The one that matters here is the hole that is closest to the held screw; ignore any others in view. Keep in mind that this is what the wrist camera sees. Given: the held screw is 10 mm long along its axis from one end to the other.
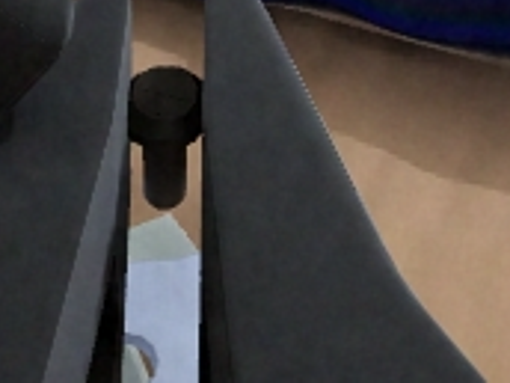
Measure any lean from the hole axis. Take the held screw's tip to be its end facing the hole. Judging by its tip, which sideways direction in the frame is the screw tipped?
Right
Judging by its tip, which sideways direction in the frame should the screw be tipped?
Left
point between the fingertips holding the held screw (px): (168, 66)
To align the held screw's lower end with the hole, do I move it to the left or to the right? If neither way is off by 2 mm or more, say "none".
none
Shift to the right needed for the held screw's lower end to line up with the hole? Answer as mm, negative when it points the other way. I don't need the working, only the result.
0.0
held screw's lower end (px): (165, 195)
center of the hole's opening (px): (127, 361)
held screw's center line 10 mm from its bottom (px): (164, 91)
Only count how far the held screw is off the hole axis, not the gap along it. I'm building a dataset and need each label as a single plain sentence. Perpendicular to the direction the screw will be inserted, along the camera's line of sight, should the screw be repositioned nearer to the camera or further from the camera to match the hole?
It should be repositioned further from the camera.
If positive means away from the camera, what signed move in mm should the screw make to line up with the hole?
+2.4 mm
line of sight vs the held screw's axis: 35 deg
